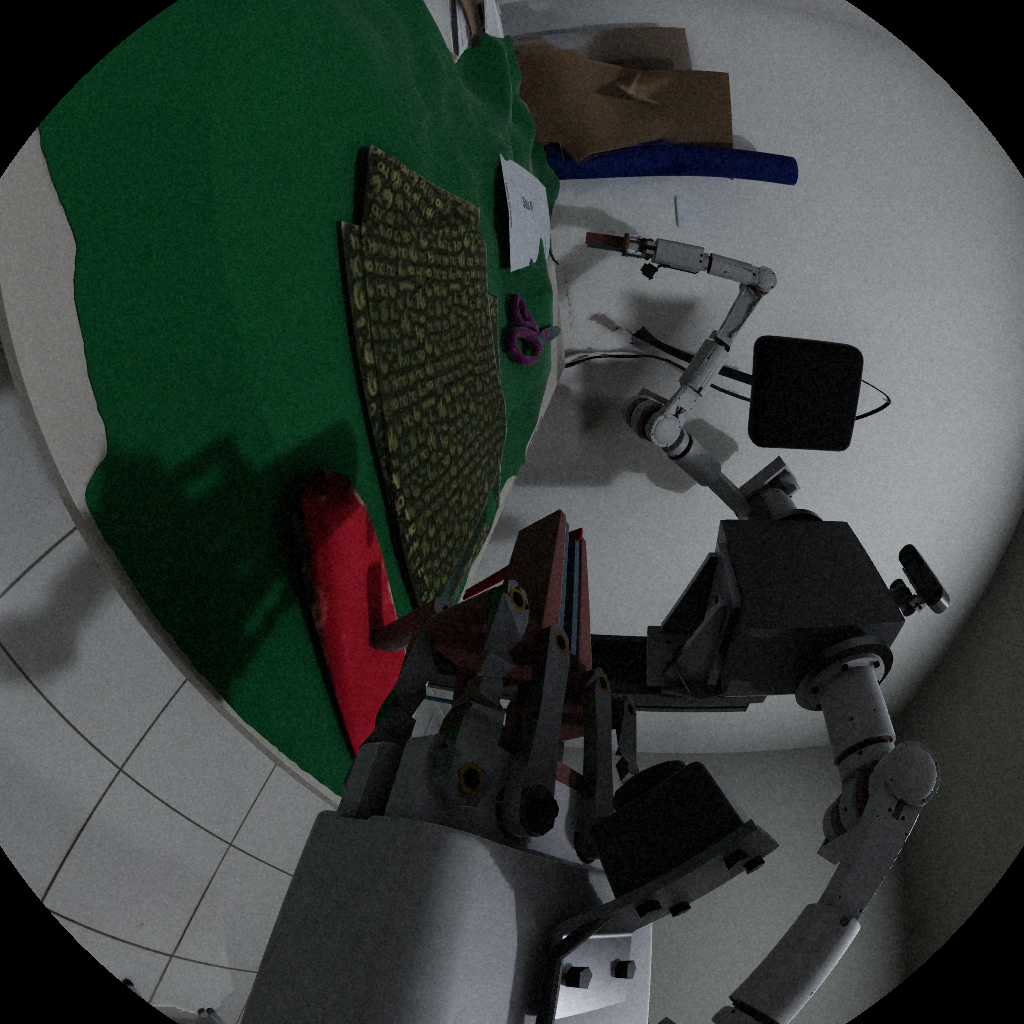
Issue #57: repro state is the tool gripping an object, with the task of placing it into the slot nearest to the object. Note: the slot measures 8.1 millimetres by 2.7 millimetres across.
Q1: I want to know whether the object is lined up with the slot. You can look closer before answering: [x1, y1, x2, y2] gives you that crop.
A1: [420, 530, 550, 660]
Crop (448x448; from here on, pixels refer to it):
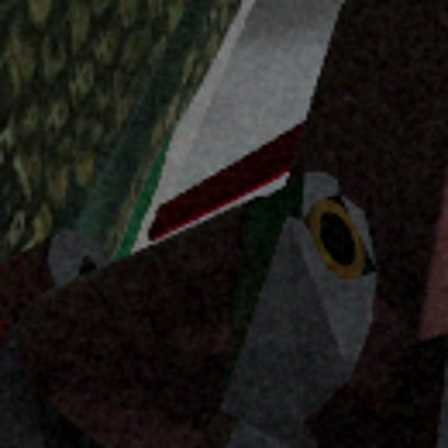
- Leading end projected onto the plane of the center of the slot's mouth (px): (65, 273)
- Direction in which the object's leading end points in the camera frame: [-0.79, 0.50, 0.34]
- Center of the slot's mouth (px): (85, 276)

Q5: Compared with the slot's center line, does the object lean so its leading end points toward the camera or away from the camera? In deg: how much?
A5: Toward, 0.4°
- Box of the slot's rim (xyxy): [75, 254, 96, 299]
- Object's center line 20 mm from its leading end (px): (270, 160)

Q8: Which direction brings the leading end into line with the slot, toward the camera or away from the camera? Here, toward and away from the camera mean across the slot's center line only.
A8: Away

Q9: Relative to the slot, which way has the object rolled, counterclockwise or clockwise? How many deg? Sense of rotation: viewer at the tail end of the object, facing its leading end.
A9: Hard to tell from this view: probably between 5.0° clockwise and 23.0° counterclockwise. A closer look or another angle would help.
